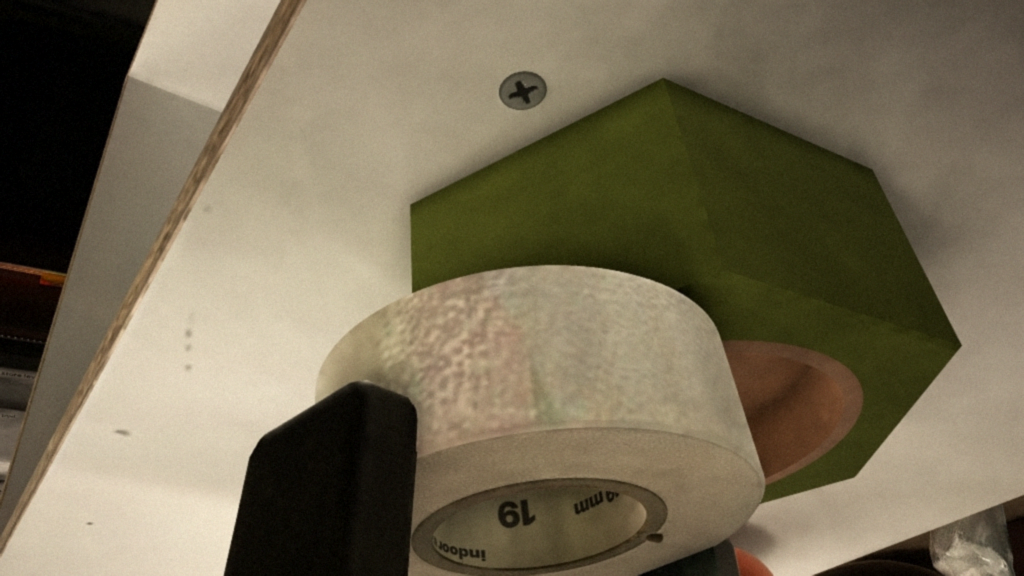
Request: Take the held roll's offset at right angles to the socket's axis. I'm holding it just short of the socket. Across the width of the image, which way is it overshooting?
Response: To the left.
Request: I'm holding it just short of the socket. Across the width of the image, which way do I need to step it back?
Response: To the right.
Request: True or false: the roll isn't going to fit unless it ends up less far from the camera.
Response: False
